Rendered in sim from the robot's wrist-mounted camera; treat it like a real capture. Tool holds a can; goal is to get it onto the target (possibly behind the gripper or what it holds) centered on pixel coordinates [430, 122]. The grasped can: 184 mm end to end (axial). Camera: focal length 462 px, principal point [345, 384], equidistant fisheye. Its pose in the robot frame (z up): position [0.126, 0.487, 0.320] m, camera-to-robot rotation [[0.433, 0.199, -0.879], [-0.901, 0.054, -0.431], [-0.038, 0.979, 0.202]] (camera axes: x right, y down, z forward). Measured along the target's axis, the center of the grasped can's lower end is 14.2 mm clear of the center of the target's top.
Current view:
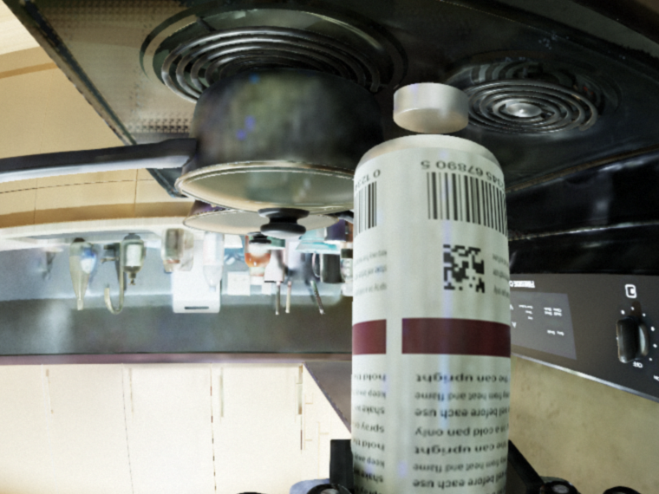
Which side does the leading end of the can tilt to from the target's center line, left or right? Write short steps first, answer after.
Leading end at [428, 166]
50 mm back along its center line: [431, 301]
If it were straight, that would be at [423, 302]
The difference has a component of 7.9 px right
At about 2.88 px/mm, that's 7.9 / 2.88 = 2.7 mm
Its tail end leans asin(2.7 / 50) = 3° that way, so its leading end points left
Answer: left
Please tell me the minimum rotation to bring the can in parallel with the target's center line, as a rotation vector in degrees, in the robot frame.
[3, -10, 0]
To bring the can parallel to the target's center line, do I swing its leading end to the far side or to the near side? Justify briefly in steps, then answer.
If it were straight, the can would be seen about 74° from end-on
It's seen about 64° from end-on
Its tail end leans 74 - 64 = 10° to the near side, so its leading end points to the far side
Answer: near side
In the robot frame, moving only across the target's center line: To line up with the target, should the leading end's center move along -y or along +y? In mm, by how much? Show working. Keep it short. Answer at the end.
Move right ≈ 0.7 mm, along [0.58, -0.82, 0.00]
Move to the far side ≈ -8.4 mm, along [-0.82, -0.58, 0.00]
y: 0.7 × -0.82 + -8.4 × -0.58 = 4.3 mm
Answer: +y, 4.3 mm
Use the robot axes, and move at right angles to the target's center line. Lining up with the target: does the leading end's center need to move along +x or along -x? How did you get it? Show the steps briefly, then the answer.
Move right ≈ 0.7 mm, along [0.58, -0.82, 0.00]
Move to the far side ≈ -8.4 mm, along [-0.82, -0.58, 0.00]
x: 0.7 × 0.58 + -8.4 × -0.82 = 7.3 mm
Answer: +x
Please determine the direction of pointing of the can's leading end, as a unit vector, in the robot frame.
[-0.17, -0.05, -0.98]
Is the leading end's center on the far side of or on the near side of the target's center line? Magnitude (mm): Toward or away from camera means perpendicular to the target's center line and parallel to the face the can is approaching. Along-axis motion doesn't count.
far side, 8.4 mm
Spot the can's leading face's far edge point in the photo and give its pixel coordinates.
[428, 192]
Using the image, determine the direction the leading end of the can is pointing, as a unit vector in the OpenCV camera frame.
[0.01, -1.00, -0.03]
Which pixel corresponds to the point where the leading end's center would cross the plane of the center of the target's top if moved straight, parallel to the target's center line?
[428, 130]
